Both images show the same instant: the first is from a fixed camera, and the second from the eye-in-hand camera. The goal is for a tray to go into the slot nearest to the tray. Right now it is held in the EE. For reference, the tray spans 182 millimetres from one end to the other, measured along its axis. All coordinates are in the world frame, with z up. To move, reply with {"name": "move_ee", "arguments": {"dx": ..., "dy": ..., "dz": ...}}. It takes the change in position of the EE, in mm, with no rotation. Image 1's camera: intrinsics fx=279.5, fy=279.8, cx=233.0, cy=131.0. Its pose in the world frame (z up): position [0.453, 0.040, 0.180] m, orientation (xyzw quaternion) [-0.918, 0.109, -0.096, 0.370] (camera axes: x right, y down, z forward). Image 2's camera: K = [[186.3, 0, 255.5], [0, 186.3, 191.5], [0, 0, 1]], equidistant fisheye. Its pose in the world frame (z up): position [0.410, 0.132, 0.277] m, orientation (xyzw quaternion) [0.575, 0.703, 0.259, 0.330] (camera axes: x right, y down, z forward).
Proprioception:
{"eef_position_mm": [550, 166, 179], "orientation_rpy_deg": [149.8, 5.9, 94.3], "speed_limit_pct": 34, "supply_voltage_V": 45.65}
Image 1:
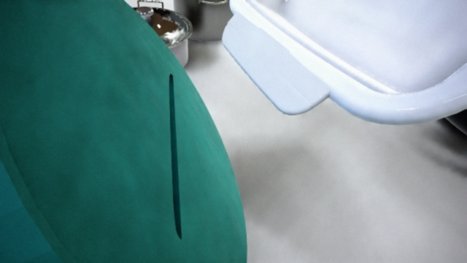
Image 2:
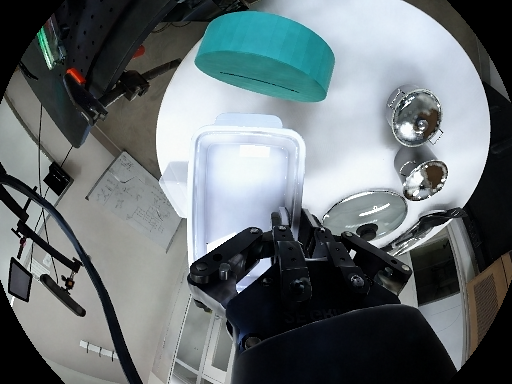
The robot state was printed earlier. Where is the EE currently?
[550, 166, 179]
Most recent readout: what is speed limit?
34%
